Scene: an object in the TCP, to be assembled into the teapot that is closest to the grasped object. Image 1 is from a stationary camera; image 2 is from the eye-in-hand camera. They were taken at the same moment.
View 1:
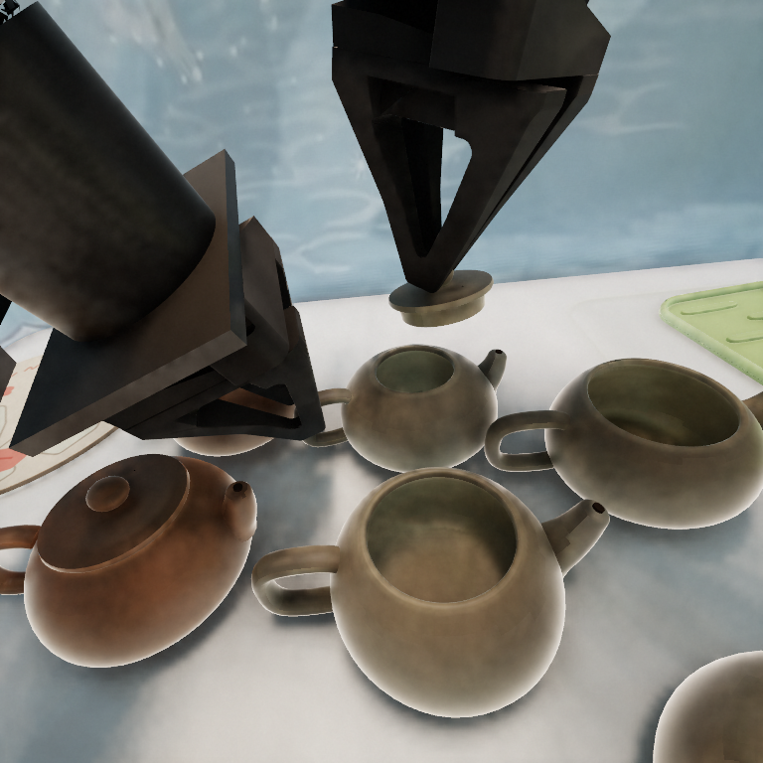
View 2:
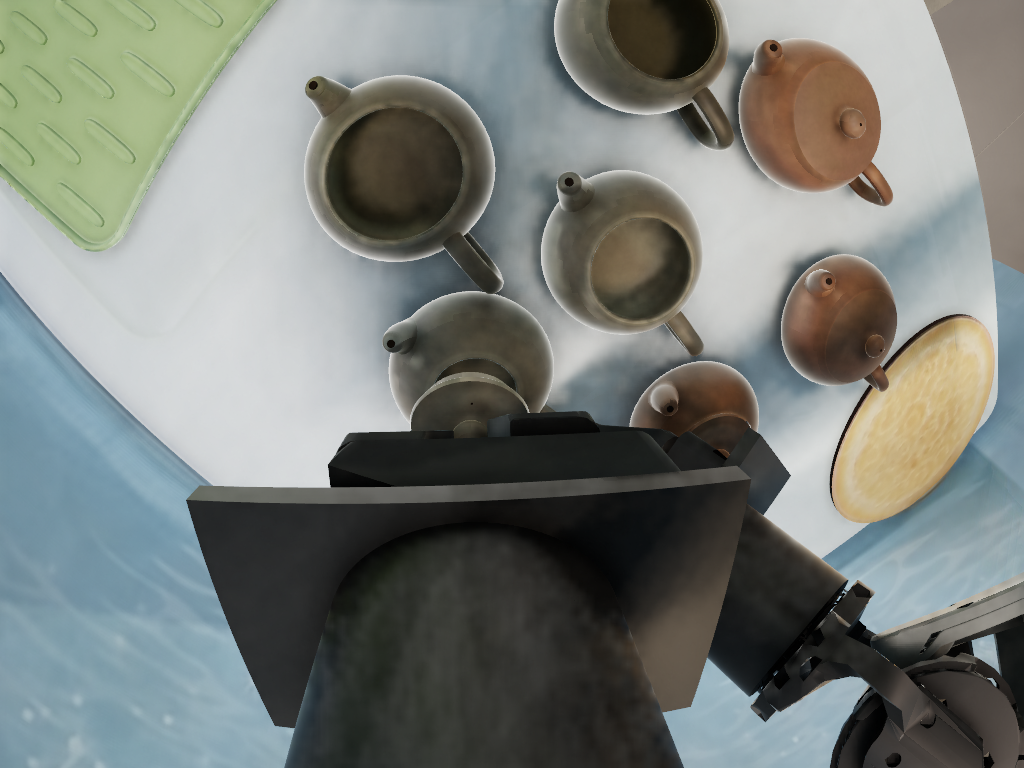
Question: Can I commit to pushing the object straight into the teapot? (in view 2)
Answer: Not yet. Swing the object's tail end 10° toward the camera, pivoting on its leading end. Move the object 2.6 mm right and 16.0 mm away from the camera. Then slide it straight in.
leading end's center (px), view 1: [443, 310]
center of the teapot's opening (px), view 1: [413, 368]
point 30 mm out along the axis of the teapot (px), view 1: [409, 313]
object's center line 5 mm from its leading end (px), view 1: [441, 299]
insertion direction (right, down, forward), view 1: [0.11, 0.81, 0.58]
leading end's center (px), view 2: [469, 408]
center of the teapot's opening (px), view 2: [474, 398]
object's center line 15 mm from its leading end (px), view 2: [470, 435]
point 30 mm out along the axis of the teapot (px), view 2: [478, 436]
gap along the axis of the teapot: 33.6 mm
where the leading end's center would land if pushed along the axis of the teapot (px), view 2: [466, 367]
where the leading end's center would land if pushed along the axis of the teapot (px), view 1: [444, 373]
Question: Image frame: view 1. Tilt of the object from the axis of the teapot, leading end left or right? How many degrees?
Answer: right, 7°
